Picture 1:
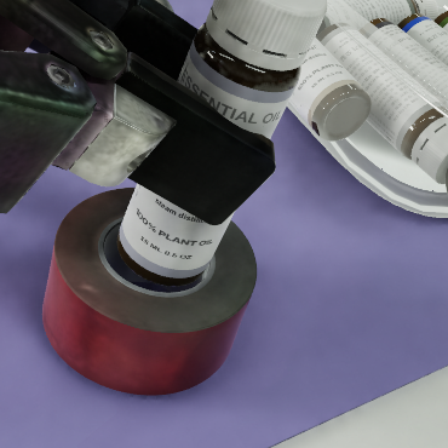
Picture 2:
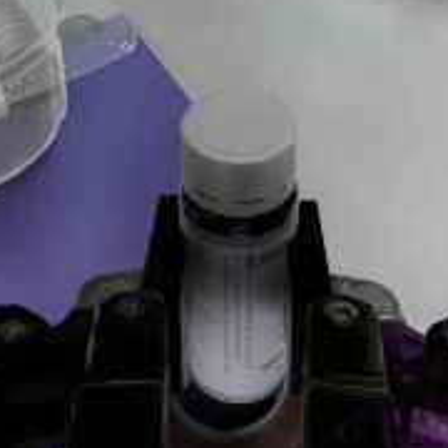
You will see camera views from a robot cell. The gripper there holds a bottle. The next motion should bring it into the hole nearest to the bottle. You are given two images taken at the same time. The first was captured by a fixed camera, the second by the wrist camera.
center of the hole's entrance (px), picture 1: [157, 253]
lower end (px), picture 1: [161, 253]
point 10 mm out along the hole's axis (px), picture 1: [164, 224]
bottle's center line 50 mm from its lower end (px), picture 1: [232, 92]
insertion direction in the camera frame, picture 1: [-0.25, 0.75, 0.61]
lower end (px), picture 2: [238, 367]
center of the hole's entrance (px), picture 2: [228, 373]
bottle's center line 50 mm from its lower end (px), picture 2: [238, 223]
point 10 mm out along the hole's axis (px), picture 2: [228, 353]
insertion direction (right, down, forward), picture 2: [0.00, 0.72, 0.70]
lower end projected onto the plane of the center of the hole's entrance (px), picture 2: [238, 371]
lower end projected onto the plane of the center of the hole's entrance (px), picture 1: [159, 260]
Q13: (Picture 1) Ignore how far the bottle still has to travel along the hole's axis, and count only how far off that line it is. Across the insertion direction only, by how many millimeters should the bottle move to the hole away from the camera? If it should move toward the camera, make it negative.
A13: +2.2 mm
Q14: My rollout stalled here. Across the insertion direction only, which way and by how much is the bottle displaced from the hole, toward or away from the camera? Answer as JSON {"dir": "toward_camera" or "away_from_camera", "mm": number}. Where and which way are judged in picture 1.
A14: {"dir": "toward_camera", "mm": 2.2}
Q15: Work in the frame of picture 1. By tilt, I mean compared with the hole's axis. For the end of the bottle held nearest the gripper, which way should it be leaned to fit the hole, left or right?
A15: left
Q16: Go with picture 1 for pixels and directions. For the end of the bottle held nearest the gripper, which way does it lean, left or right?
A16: right
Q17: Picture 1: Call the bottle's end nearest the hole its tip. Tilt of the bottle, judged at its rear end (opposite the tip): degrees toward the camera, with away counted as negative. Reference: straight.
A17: -1.5°
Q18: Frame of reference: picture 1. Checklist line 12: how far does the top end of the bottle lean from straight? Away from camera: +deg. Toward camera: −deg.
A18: 1.5°
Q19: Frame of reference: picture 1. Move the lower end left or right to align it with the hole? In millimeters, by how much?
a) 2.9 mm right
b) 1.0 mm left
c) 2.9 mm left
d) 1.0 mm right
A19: b
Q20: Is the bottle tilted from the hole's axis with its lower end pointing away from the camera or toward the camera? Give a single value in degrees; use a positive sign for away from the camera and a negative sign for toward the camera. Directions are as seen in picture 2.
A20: -6.7
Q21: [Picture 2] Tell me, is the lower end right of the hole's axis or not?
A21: yes
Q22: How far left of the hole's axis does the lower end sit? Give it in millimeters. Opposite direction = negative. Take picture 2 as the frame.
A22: -2.3
